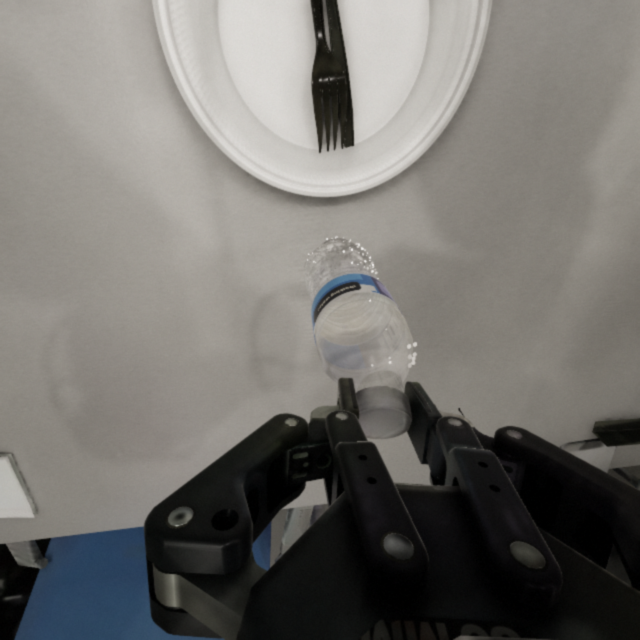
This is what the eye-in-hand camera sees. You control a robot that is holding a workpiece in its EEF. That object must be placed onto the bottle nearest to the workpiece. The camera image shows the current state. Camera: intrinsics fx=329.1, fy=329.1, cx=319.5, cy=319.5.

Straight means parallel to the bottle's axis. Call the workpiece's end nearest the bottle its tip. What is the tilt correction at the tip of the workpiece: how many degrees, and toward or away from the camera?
10° away from the camera
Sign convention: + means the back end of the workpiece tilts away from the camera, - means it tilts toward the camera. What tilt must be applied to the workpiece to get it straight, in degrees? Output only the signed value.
-10
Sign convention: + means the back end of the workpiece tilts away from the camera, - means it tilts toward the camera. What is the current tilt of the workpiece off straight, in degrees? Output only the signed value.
+10
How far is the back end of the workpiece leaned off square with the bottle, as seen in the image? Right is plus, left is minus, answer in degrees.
-11°
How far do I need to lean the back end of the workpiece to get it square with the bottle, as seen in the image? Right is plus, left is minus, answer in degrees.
11°
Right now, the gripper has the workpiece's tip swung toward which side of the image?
Right
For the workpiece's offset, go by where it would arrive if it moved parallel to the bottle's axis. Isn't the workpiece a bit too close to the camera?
Yes
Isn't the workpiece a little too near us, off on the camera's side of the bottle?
Yes
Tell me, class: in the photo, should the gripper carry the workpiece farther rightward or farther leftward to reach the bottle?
It should carry it farther rightward.
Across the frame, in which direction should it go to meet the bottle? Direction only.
right
